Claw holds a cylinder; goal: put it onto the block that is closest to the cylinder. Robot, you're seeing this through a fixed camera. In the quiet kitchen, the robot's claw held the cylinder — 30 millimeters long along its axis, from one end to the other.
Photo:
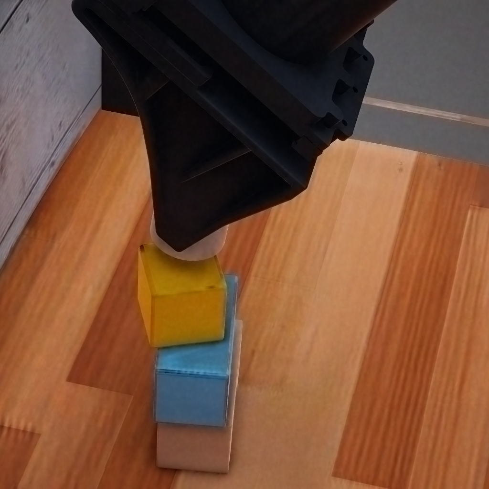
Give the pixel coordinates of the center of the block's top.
[182, 264]

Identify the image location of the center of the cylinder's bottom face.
[187, 235]

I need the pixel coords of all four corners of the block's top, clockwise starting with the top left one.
[138, 243], [211, 235], [227, 286], [152, 294]

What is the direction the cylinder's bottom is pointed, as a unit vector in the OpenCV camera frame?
[-0.17, 0.73, 0.67]

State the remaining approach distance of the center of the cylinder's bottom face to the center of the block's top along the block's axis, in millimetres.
10 mm

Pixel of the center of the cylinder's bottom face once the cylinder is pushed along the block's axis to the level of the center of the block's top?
[186, 254]

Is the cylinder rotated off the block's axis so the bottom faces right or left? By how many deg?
left, 6 degrees

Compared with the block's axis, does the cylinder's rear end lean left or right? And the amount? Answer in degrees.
right, 6 degrees

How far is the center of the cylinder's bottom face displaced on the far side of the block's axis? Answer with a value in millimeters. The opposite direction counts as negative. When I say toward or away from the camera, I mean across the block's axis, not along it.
6

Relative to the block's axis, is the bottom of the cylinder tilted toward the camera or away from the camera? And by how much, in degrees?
away, 2 degrees
